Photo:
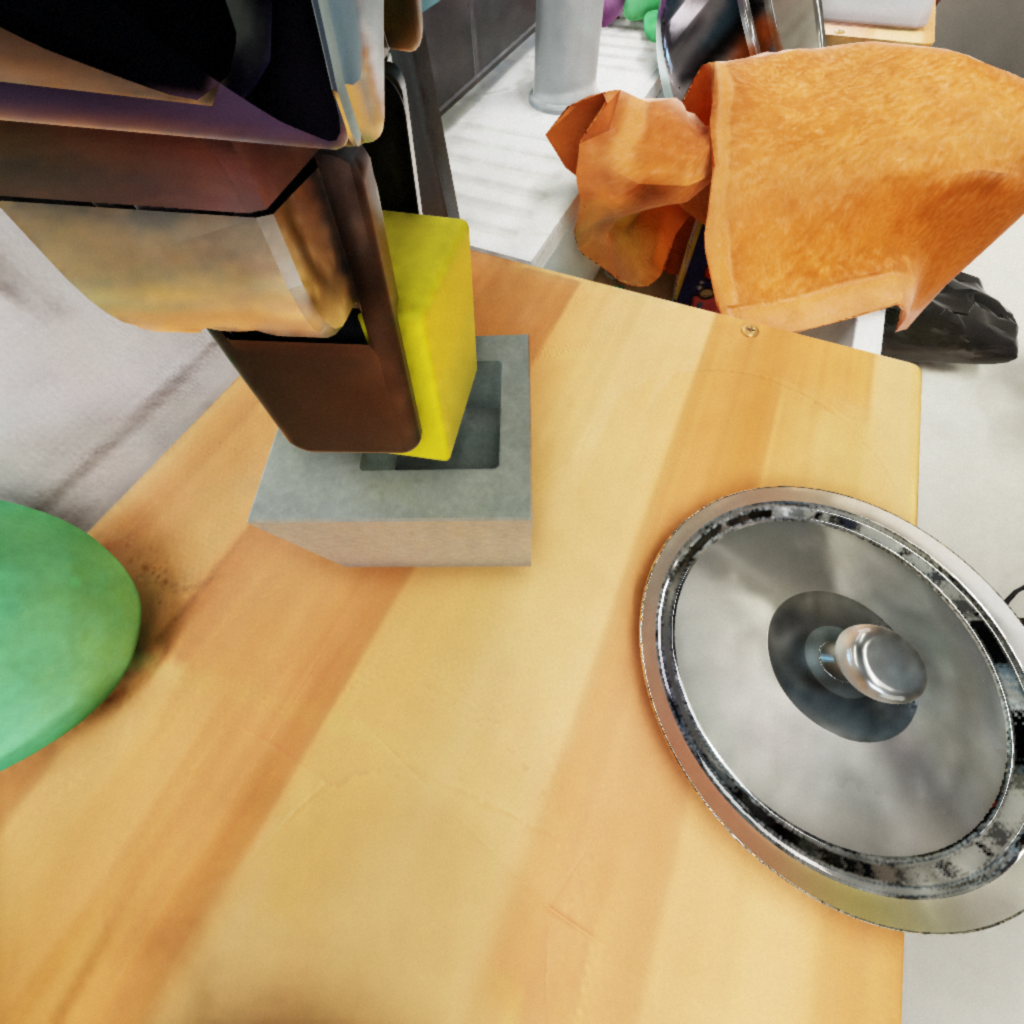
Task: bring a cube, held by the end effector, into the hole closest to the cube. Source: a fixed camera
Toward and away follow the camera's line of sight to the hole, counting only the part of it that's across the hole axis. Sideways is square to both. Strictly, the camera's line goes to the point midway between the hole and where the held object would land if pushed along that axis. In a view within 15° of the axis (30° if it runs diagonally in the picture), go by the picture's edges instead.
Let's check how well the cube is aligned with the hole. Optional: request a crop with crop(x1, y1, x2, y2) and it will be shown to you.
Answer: crop(260, 220, 590, 550)
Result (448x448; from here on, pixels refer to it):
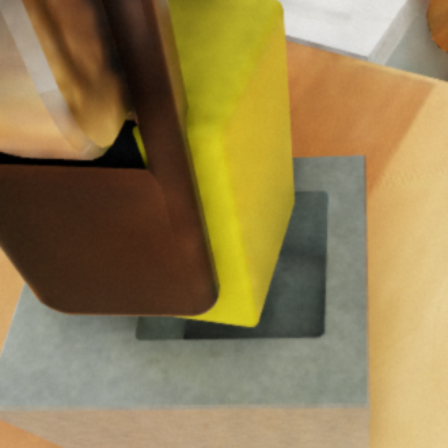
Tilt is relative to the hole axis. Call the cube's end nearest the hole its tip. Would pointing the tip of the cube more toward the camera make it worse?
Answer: Yes
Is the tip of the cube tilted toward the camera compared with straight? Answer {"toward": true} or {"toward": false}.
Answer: {"toward": true}
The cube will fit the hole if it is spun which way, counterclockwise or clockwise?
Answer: counterclockwise
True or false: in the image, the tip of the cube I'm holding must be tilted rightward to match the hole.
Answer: True
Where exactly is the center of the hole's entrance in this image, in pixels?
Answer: (237, 260)
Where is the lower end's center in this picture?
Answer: (190, 249)
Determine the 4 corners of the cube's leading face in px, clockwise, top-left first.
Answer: (137, 183), (296, 203), (257, 331), (64, 304)
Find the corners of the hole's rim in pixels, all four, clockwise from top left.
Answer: (163, 195), (328, 190), (324, 337), (133, 340)
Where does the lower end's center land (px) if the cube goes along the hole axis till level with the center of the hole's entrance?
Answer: (198, 264)
